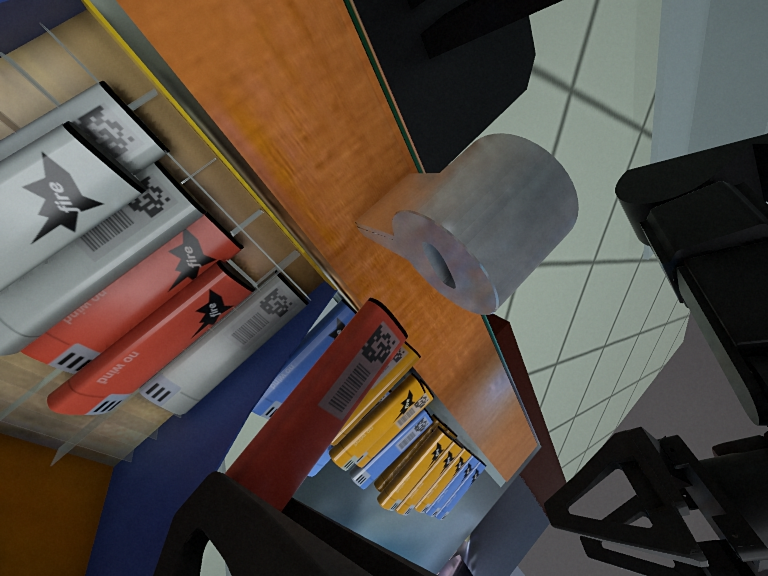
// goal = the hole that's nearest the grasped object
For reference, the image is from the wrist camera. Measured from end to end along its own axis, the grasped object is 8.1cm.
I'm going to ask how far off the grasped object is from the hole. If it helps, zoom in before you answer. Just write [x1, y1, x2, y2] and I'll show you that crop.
[70, 140, 470, 540]
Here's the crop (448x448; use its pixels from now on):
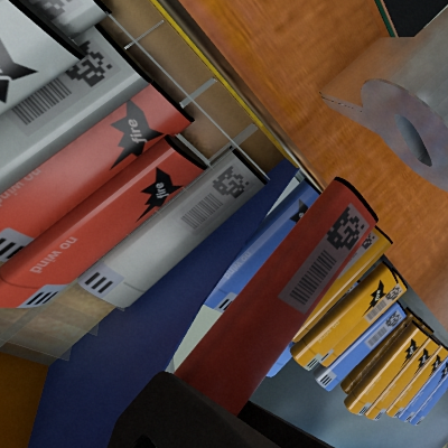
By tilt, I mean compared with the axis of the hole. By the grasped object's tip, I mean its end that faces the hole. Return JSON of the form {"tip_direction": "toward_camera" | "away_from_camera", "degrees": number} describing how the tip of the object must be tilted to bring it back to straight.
{"tip_direction": "toward_camera", "degrees": 8}
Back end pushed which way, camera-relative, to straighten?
Away from the camera.
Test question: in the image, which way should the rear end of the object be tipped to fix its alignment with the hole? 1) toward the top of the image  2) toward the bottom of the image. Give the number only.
1
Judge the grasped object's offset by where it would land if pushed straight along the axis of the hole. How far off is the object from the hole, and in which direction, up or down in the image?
0.8 mm down
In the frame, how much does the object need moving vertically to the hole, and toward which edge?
0.8 mm, toward the top edge
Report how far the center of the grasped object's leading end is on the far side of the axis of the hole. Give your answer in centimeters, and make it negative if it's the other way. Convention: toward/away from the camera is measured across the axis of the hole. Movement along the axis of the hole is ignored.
-0.06
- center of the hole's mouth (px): (413, 141)
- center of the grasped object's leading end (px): (358, 199)
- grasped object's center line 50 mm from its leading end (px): (257, 329)
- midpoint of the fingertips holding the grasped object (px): (184, 406)
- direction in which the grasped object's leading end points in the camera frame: [0.60, -0.74, 0.31]
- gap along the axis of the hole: 2.88 cm
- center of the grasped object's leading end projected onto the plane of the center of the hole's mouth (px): (415, 142)
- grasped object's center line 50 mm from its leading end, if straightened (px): (245, 309)
